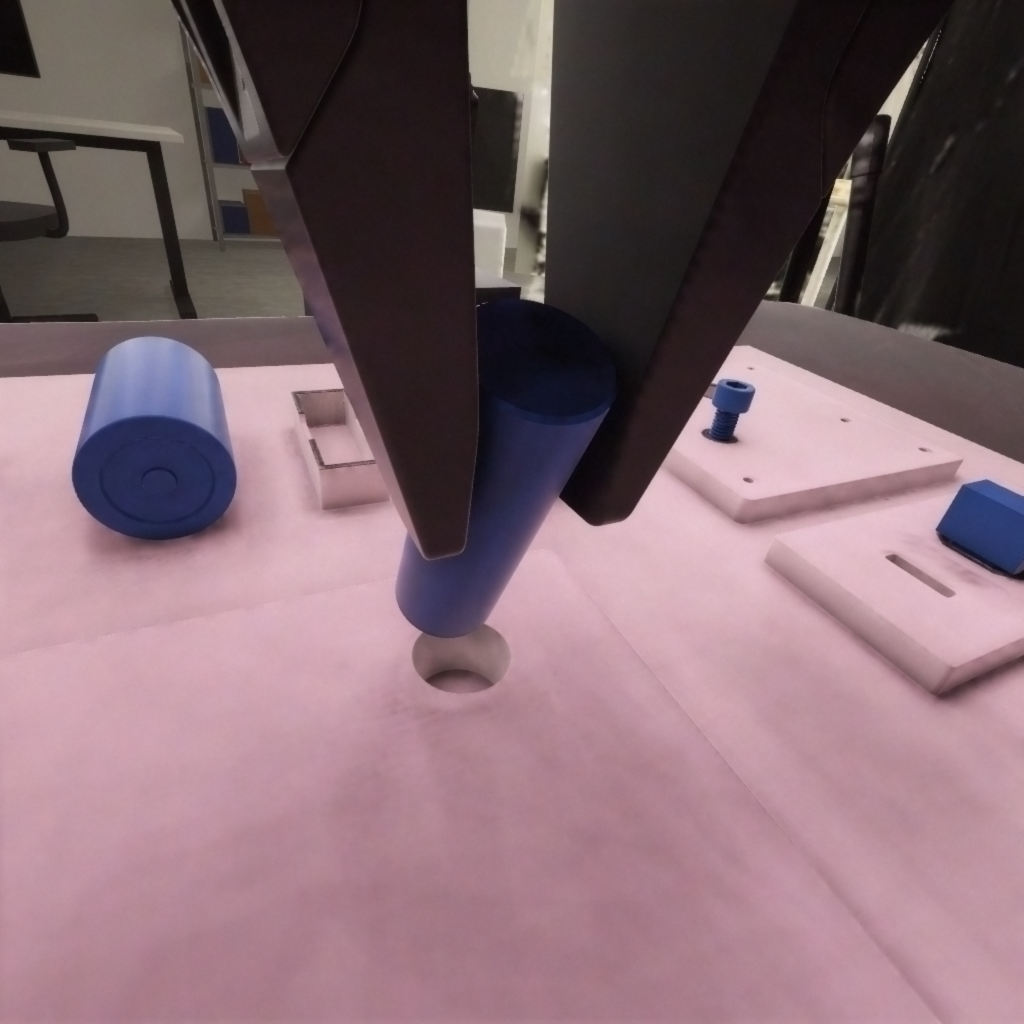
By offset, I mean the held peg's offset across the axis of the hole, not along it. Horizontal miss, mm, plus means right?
-3.4 mm
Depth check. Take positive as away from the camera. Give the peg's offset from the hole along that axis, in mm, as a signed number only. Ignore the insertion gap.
-1.2
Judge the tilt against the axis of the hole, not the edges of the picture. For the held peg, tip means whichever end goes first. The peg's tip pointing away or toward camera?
away
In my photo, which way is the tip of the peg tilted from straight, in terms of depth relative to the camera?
Away from the camera
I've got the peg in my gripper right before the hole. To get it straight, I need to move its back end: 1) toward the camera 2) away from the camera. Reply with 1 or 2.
2
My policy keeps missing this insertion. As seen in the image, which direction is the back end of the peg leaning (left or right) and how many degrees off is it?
Right, 8.8 degrees
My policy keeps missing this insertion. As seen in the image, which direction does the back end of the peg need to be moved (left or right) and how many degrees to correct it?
Left, 8.8 degrees
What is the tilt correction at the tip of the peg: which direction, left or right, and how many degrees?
Right, 8.8°
